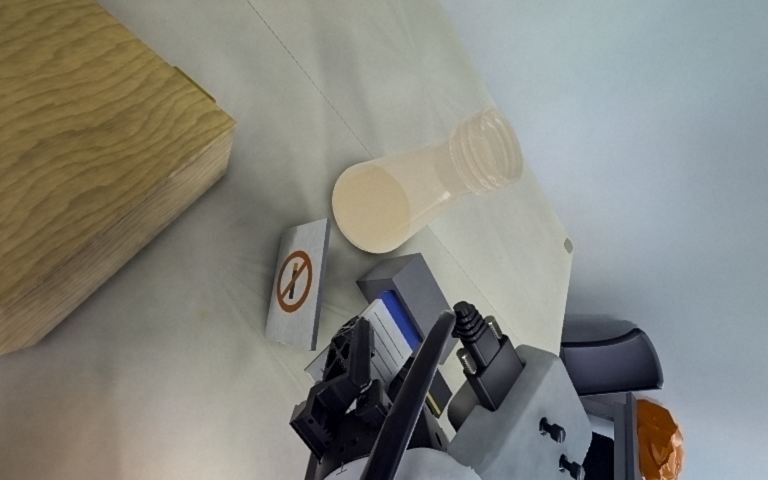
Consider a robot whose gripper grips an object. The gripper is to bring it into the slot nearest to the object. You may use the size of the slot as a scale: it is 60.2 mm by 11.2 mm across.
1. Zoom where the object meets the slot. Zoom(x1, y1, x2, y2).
zoom(320, 250, 450, 380)
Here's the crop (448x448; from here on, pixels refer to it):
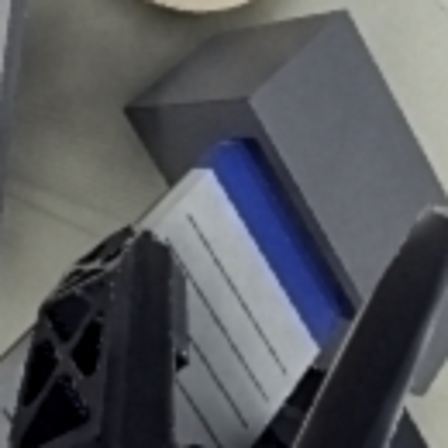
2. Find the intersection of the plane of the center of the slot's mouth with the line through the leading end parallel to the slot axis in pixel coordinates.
(290, 218)
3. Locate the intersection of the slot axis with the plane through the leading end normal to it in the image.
(289, 237)
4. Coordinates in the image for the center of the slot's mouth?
(296, 230)
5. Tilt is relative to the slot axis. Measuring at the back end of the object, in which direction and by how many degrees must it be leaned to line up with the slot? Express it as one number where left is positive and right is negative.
+2°
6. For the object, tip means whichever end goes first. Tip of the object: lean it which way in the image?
Right
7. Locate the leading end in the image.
(284, 225)
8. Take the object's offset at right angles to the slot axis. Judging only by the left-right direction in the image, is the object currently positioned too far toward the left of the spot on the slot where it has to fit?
Yes
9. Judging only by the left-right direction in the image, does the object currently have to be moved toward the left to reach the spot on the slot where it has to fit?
No
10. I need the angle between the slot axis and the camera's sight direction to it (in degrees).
62°
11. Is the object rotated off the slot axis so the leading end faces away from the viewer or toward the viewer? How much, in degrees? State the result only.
Away, 1°
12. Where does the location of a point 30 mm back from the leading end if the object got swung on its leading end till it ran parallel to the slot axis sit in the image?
(209, 308)
